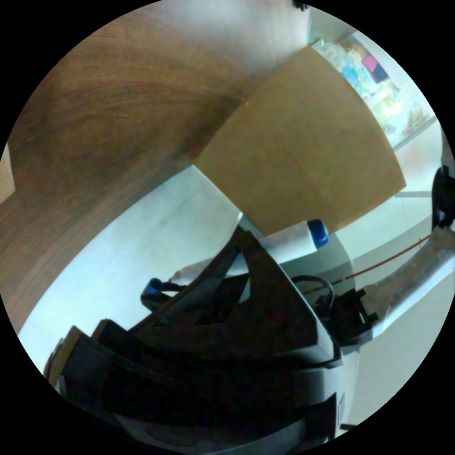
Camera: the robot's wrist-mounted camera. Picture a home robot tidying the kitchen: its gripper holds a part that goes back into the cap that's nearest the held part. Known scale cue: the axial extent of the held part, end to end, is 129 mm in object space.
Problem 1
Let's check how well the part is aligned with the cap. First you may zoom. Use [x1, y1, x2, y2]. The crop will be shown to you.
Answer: [130, 240, 230, 340]
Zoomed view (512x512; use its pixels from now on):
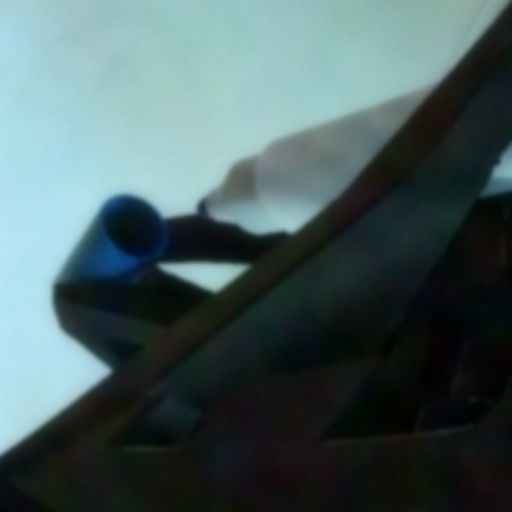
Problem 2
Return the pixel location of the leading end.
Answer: [199, 209]
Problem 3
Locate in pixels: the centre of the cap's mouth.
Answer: [134, 226]
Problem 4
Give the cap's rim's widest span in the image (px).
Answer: 67
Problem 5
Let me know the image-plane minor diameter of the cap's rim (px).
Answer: 52
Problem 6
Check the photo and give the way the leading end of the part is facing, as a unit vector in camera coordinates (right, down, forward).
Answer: [-0.78, 0.36, 0.51]
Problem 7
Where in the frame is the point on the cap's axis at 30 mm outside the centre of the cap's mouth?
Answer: [193, 152]
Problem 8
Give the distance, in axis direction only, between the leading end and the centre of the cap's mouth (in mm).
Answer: 23.7
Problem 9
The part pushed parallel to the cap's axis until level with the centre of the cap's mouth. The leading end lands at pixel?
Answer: [151, 262]
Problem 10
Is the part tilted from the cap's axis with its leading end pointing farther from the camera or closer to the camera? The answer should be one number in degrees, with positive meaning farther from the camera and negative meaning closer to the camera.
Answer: +10.6
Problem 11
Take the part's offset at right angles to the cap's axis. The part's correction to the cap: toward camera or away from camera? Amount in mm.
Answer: Away from camera, 3.9 mm.
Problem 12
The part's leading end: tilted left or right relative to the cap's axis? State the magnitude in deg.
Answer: 17.2° left
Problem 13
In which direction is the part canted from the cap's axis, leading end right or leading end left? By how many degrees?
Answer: 17.2° left
